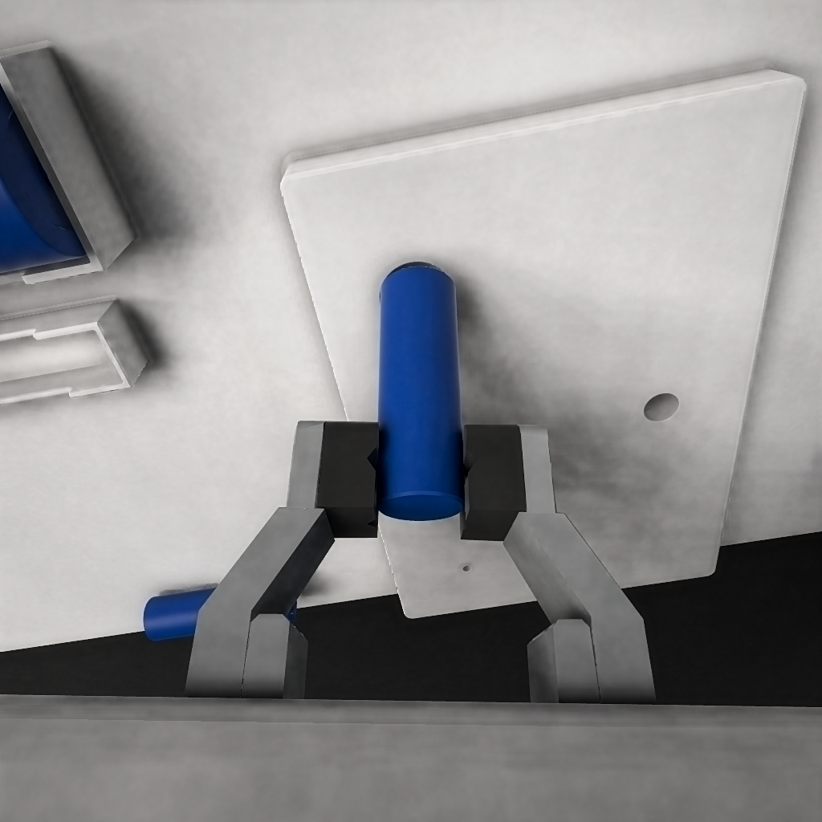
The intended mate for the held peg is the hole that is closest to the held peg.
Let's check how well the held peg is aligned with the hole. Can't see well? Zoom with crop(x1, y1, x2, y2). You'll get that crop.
crop(180, 20, 610, 450)
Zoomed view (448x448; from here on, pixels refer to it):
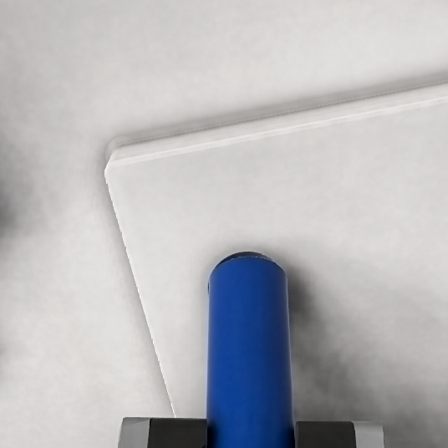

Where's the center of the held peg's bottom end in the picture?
x=248, y=280

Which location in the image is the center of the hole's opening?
x=247, y=288

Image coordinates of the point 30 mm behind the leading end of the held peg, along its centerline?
x=249, y=409

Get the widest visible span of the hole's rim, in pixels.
77 px

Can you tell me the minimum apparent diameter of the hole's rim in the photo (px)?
70 px

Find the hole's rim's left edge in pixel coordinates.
x=208, y=293

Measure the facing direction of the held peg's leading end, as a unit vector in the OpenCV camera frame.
[-0.01, -0.89, 0.45]

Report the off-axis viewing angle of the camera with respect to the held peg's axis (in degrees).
51.7°

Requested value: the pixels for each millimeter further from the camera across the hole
4.2

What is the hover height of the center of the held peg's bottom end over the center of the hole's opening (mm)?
6.3 mm

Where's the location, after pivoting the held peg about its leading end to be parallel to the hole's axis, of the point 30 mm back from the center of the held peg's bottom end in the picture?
x=257, y=355

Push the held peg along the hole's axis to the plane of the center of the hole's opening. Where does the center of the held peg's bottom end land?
x=246, y=268

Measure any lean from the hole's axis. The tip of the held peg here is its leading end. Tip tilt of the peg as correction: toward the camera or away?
As correction, the tip should be tilted 26.9° away from the camera.

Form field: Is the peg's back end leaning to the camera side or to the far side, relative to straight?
The back end leans 26.9° to the far side.

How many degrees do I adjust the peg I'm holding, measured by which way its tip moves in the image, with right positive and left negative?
-5.2°

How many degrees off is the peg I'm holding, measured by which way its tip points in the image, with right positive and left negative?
5.2°

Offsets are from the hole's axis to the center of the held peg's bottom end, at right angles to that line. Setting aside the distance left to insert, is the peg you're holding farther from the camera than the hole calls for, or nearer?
Nearer

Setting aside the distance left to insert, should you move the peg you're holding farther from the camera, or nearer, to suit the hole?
Farther
